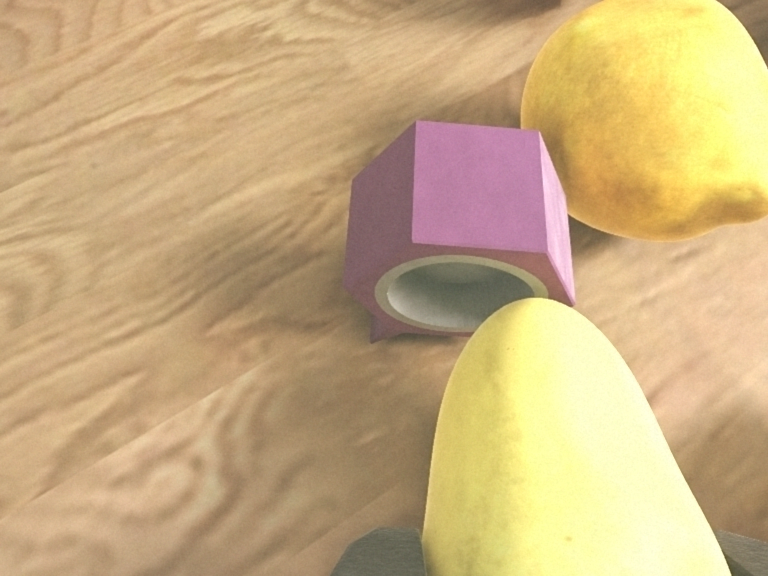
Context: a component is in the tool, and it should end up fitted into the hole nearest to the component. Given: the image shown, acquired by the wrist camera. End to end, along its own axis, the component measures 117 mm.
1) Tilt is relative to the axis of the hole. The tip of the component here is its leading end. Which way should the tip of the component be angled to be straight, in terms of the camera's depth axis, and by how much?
Away from the camera, 2.6°

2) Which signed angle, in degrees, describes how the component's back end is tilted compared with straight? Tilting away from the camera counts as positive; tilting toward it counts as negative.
+2.6°

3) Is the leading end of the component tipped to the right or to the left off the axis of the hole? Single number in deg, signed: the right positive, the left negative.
-1.0

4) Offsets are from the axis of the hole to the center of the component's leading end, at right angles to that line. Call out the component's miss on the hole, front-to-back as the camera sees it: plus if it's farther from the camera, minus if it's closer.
-1.8 mm

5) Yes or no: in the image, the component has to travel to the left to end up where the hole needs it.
Yes

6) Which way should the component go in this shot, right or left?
It should go left.

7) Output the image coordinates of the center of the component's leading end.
(532,302)

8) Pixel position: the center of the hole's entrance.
(459,297)

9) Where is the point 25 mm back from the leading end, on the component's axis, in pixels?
(539,405)

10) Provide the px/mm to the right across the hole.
4.0

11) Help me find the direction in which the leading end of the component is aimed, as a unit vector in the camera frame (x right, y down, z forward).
[0.03, -0.91, 0.41]

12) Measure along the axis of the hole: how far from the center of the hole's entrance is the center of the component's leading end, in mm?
2.6 mm

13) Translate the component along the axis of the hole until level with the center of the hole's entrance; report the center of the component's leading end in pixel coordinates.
(531,292)

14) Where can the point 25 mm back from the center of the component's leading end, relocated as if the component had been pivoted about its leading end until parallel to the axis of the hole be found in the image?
(538,403)
